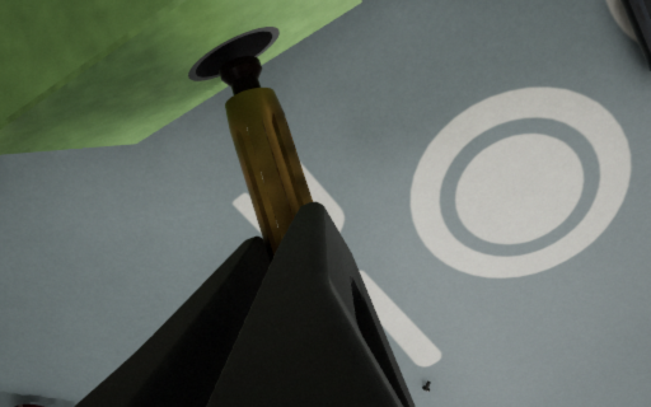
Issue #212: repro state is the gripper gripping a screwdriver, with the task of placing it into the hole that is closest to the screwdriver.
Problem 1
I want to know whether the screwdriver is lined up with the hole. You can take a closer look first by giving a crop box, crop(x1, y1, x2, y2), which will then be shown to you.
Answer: crop(110, 0, 370, 260)
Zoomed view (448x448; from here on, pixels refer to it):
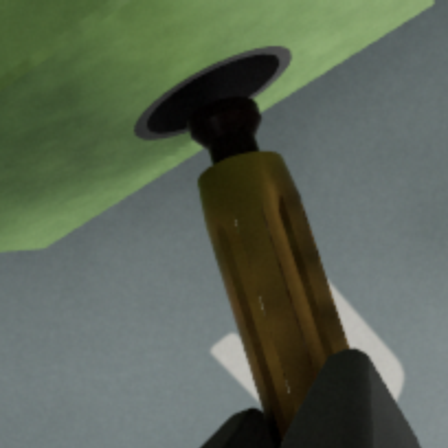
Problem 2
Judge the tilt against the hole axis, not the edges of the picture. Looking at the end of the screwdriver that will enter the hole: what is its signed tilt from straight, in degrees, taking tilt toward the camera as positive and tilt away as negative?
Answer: -10°
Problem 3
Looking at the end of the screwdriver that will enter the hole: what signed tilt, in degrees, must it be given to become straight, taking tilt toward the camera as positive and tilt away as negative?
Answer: 10°
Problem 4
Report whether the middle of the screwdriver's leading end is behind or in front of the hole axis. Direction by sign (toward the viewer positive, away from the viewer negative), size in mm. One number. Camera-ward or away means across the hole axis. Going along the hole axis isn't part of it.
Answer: 0.2
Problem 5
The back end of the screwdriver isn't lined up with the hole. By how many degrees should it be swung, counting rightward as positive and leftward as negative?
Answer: +10°
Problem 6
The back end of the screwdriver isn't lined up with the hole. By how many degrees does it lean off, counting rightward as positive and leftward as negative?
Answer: -10°
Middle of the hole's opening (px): (214, 95)
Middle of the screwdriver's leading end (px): (222, 113)
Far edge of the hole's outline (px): (223, 112)
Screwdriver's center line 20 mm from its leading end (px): (276, 284)
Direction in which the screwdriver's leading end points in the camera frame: [-0.31, -0.94, 0.15]
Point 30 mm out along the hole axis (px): (344, 338)
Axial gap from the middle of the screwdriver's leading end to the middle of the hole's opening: 2.2 mm
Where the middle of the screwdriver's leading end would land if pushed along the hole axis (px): (212, 95)
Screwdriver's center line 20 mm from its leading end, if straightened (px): (309, 275)
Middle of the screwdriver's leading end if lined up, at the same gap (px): (223, 112)
